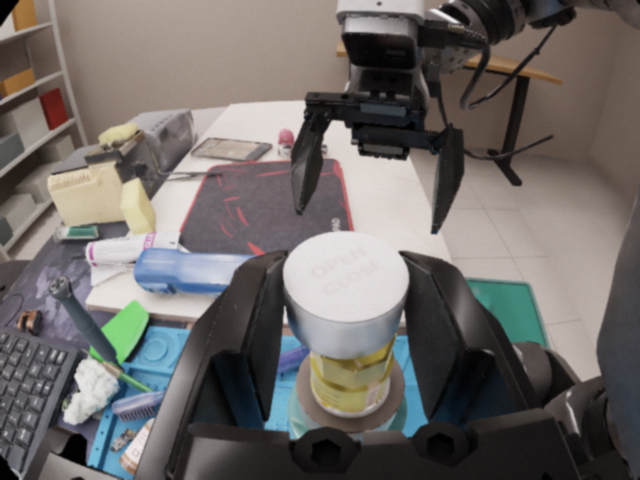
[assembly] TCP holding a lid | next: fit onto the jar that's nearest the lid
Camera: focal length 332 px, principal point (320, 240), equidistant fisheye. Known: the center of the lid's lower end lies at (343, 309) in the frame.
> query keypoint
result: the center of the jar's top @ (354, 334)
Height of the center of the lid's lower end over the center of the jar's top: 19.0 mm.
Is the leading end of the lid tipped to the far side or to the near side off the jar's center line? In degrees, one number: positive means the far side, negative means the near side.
0.1
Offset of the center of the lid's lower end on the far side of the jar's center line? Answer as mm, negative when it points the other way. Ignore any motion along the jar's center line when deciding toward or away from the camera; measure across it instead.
-4.0
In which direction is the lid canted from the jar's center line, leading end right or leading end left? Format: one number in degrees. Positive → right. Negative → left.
-0.7
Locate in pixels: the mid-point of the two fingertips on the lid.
(343, 257)
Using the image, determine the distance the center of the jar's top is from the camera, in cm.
11.9 cm
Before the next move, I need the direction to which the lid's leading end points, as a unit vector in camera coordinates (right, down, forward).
[0.01, 0.77, 0.64]
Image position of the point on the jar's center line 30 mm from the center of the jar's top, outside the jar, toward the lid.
(359, 276)
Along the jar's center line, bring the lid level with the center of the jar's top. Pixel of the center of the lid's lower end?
(342, 343)
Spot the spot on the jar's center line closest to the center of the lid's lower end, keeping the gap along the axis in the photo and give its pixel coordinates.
(357, 300)
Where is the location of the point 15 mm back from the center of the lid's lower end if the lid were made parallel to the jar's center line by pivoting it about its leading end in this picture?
(345, 275)
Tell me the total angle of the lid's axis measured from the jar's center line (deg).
0.7°
